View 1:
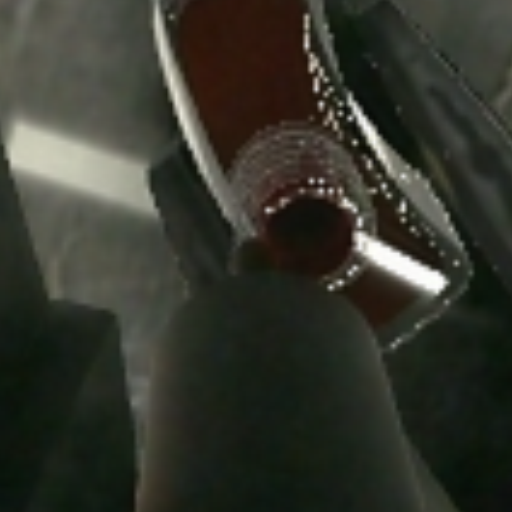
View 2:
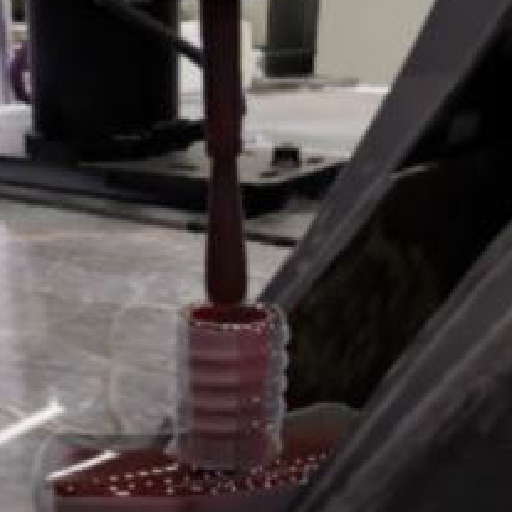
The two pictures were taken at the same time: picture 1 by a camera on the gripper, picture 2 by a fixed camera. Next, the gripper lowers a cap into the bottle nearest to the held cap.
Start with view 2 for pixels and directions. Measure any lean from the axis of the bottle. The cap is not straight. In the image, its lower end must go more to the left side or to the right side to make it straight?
left
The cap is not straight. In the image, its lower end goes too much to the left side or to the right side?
right
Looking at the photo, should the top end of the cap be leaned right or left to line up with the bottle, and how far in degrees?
Right, 4°
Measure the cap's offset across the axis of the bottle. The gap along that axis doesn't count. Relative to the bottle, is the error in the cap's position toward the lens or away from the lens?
Toward the lens
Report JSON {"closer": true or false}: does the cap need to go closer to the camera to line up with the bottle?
{"closer": false}
